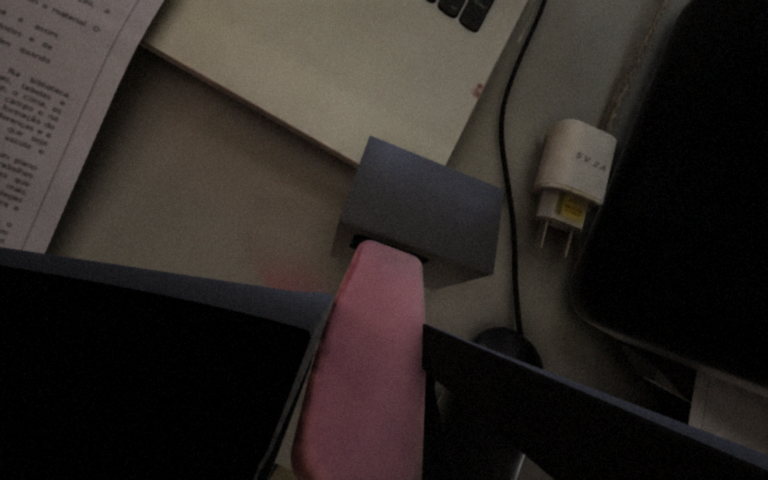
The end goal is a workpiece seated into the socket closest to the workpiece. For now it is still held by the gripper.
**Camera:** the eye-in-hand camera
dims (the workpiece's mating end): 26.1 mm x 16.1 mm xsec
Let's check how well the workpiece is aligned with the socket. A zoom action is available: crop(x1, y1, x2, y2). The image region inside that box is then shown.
crop(190, 60, 610, 480)
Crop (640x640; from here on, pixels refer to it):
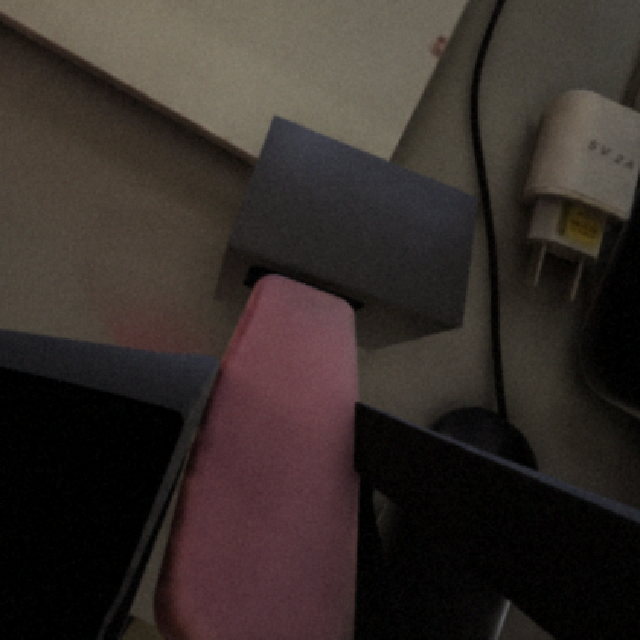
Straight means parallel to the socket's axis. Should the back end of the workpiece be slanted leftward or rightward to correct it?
It should be slanted leftward.
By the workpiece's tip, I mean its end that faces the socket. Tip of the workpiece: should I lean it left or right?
Right.
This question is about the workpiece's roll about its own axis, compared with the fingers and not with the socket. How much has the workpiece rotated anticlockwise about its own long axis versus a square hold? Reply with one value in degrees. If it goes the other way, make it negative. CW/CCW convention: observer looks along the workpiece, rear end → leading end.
-1
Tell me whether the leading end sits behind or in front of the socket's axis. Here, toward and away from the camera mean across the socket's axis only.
in front
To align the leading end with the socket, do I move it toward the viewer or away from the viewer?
away
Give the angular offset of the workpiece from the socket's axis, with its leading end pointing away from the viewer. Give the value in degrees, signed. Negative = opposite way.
+25
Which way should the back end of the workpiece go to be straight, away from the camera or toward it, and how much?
Away from the camera, 25 degrees.
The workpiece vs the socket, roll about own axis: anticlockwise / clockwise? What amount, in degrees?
clockwise, 1°
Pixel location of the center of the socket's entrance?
(301, 293)
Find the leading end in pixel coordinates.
(297, 303)
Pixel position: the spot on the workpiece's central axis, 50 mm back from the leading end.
(253, 563)
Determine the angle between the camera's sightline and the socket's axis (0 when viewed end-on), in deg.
72°
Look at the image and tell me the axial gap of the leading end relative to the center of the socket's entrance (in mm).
4.8 mm
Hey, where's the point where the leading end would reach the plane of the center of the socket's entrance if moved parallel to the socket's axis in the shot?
(302, 284)
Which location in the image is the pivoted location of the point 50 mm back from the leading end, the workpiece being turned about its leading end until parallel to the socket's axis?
(227, 550)
